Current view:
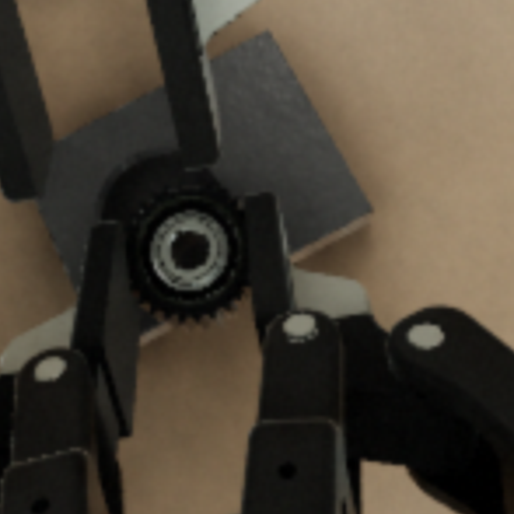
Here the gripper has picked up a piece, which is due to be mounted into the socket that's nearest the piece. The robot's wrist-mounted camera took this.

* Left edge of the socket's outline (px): [94, 214]
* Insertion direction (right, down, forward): [0.12, 0.34, 0.93]
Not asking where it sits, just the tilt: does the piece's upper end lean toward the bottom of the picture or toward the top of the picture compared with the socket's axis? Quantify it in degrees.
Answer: Up, 5 degrees
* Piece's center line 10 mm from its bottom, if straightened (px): [192, 255]
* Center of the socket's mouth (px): [160, 213]
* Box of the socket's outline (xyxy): [94, 148, 226, 281]
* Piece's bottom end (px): [197, 261]
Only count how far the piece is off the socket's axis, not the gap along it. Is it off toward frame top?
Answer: No
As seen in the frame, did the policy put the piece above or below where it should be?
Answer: Below
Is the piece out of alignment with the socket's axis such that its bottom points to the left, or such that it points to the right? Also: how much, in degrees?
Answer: Right, 2 degrees
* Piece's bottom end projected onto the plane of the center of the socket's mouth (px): [204, 268]
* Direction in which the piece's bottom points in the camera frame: [0.15, 0.41, 0.90]
